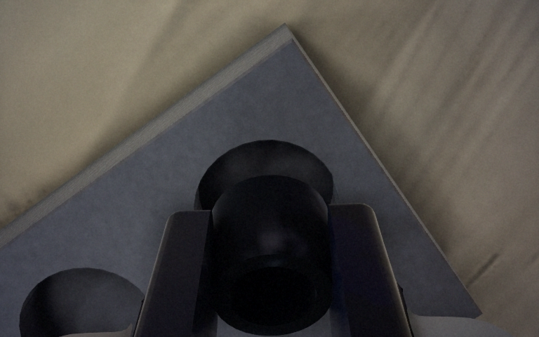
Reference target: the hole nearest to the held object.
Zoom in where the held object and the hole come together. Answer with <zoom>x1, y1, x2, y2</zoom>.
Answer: <zoom>140, 50, 400, 310</zoom>
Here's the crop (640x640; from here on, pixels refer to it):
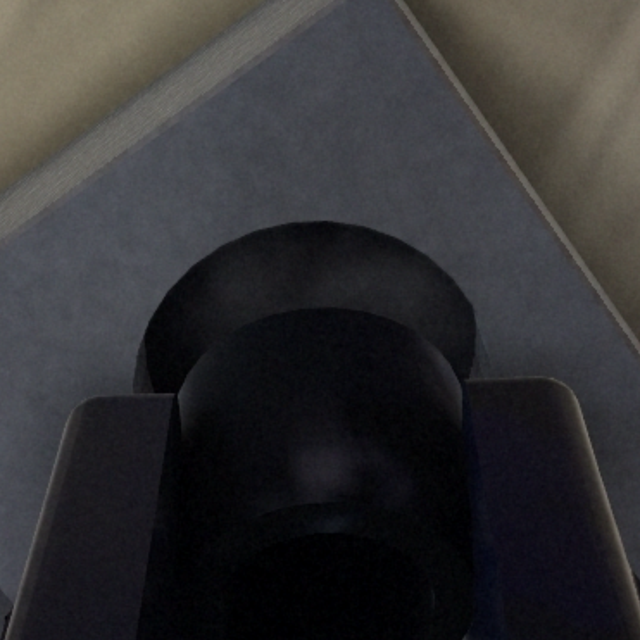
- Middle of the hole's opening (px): (313, 393)
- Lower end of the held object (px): (319, 421)
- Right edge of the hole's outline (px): (494, 382)
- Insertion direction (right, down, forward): [-0.03, -0.33, 0.94]
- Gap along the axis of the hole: 4 mm
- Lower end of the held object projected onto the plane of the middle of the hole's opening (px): (318, 401)
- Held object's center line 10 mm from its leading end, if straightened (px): (323, 485)
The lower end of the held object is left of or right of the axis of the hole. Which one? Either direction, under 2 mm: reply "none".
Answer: none
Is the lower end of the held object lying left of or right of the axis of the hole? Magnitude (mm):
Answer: 0 mm
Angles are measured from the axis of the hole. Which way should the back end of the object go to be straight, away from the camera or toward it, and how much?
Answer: Toward the camera, 18 degrees.
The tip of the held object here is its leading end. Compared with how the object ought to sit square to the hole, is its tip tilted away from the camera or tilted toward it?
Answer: Toward it
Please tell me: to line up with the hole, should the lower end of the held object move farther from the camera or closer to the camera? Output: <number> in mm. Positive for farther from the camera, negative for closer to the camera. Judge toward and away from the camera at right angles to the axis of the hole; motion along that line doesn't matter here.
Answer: -1
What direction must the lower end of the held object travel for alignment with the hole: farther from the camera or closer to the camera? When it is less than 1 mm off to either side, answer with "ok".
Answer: ok
